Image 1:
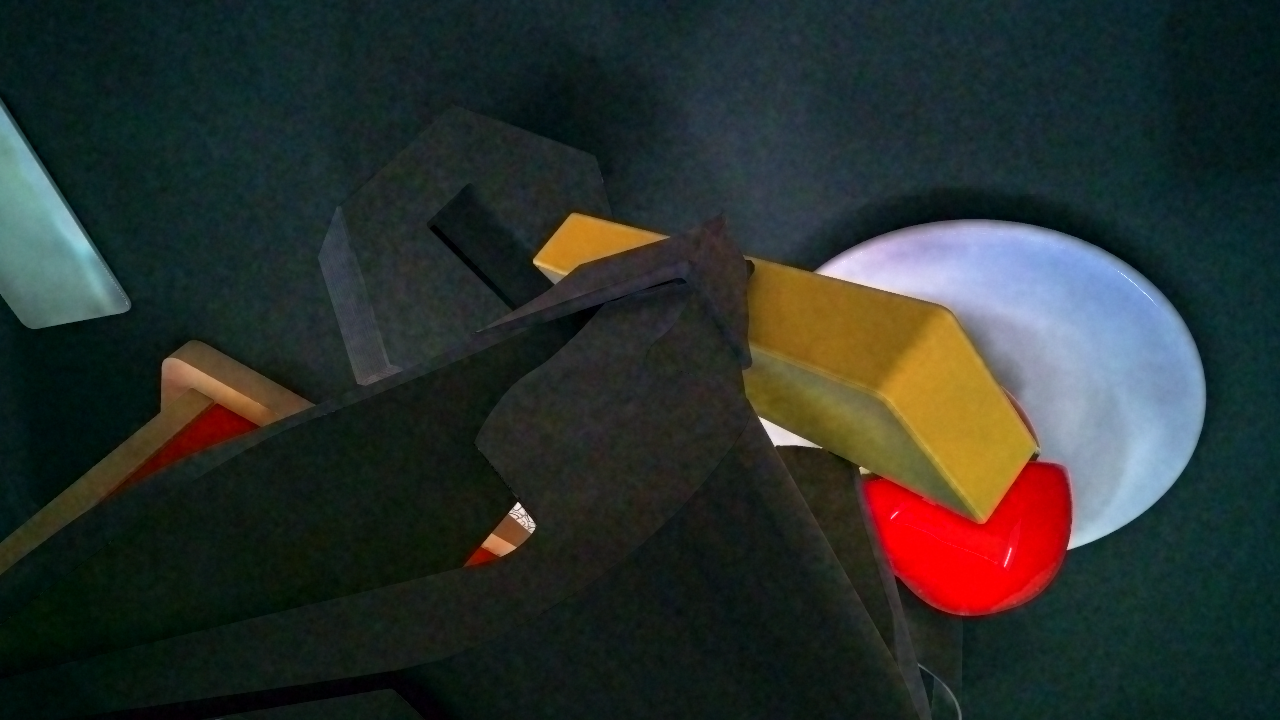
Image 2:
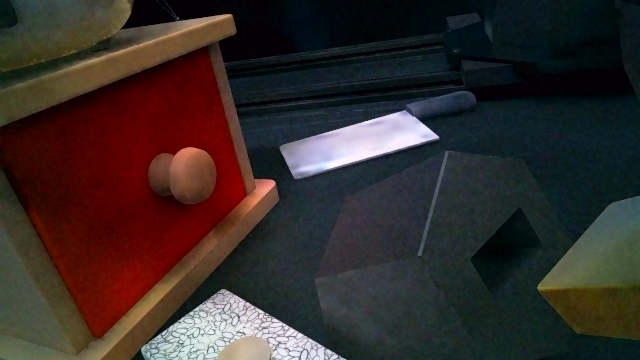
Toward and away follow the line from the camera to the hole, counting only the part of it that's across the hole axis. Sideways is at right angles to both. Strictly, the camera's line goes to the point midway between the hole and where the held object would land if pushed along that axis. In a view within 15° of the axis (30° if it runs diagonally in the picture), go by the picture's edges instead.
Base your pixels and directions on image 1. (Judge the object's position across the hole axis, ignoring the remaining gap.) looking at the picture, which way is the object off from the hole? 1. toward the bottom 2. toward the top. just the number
1
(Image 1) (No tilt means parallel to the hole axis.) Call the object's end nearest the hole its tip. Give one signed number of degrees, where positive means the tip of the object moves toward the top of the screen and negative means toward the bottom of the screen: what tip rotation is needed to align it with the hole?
-21
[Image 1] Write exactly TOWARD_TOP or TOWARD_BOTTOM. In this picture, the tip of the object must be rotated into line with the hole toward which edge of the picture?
TOWARD_BOTTOM
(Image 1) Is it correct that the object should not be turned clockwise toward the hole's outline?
No
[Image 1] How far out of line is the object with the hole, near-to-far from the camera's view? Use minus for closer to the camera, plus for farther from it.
+3 mm
